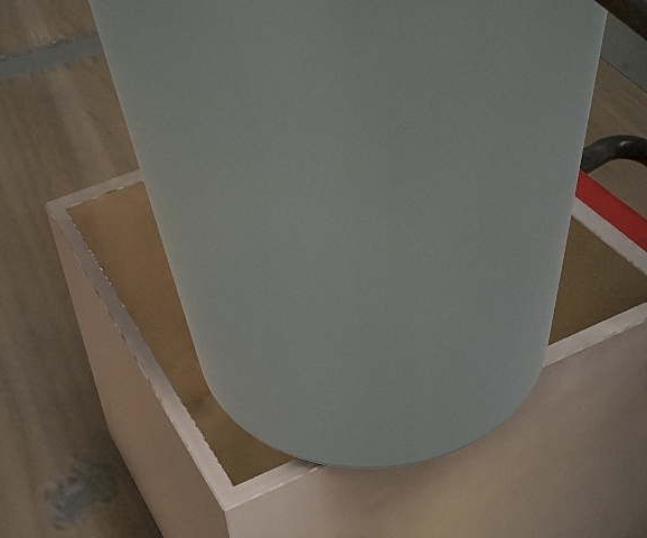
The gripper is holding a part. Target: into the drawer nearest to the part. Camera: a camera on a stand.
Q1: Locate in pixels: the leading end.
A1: (368, 331)
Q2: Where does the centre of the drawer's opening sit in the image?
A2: (337, 247)
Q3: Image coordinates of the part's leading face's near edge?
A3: (378, 472)
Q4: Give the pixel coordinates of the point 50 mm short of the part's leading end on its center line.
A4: (356, 142)
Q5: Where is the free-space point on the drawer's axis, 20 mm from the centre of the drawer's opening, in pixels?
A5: (333, 178)
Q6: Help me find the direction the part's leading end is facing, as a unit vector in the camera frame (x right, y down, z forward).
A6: [0.14, 0.72, 0.68]
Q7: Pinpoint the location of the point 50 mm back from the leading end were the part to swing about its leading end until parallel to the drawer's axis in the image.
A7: (359, 132)
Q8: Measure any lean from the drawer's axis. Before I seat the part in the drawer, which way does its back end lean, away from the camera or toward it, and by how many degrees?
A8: Toward the camera, by 3 degrees.
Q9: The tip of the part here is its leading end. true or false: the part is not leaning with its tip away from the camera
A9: false
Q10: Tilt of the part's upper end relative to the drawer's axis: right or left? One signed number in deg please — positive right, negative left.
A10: -1
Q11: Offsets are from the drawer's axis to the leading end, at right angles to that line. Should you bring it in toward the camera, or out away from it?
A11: Out away from it
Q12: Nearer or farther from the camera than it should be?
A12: nearer
